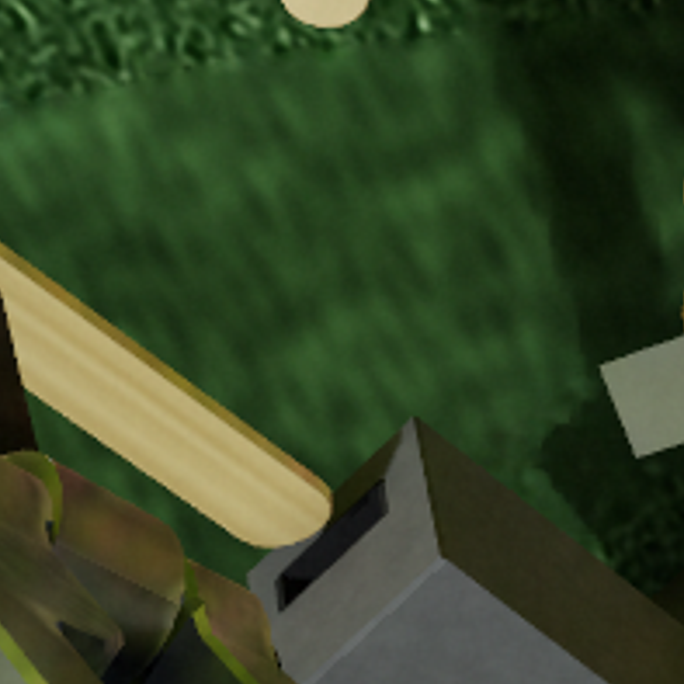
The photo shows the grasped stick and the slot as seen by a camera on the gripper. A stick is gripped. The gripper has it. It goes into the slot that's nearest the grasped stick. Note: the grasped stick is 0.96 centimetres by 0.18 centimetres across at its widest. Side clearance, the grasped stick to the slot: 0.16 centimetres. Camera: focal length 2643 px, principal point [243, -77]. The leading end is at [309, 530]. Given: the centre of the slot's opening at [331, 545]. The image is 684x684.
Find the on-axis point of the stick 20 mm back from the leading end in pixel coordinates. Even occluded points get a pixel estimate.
[166, 427]
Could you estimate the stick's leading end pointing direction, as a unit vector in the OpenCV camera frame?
[0.63, 0.57, 0.53]
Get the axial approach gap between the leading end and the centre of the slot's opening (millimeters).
2.5
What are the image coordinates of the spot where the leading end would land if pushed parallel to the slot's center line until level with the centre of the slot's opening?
[329, 545]
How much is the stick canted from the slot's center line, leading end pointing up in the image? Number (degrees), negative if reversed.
1
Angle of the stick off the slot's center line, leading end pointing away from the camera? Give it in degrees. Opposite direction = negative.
16
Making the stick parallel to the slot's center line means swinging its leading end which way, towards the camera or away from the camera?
towards
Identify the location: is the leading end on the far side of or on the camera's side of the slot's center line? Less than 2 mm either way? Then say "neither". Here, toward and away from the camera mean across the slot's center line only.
neither
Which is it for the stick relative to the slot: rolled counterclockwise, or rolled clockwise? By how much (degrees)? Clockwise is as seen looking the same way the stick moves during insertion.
12° clockwise
